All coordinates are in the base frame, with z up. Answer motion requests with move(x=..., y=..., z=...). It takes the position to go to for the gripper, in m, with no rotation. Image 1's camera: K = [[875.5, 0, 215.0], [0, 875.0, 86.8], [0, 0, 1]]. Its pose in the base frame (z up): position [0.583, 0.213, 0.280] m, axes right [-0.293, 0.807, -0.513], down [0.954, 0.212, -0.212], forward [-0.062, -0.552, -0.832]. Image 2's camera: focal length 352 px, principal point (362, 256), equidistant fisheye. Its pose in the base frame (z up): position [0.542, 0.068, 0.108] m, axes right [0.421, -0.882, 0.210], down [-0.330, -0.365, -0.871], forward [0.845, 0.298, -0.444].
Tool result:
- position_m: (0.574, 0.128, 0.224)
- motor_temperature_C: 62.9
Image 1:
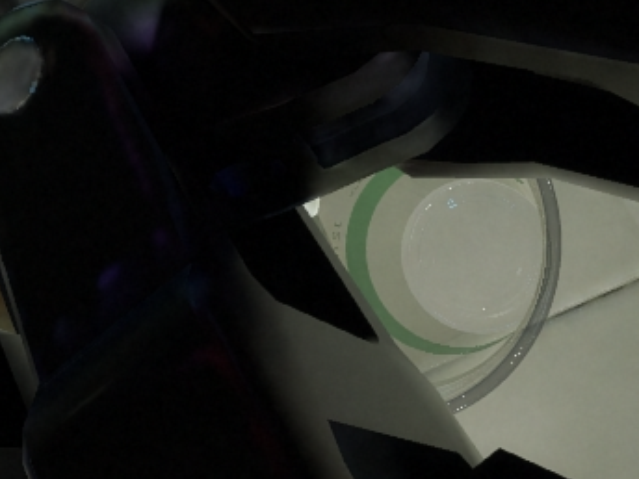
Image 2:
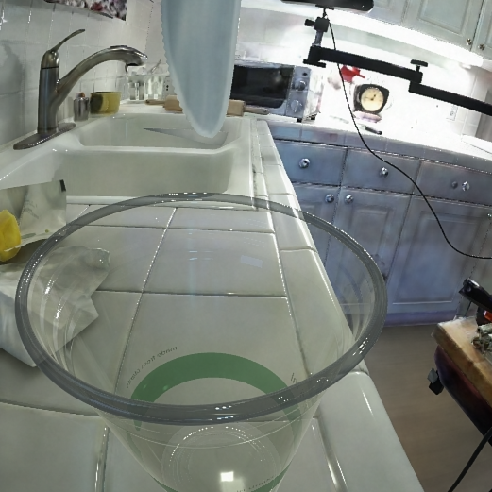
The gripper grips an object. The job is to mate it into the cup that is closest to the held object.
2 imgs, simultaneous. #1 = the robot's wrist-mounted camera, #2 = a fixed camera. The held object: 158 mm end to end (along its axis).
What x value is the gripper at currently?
0.574
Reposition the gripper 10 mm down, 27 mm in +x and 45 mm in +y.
move(x=0.601, y=0.173, z=0.214)
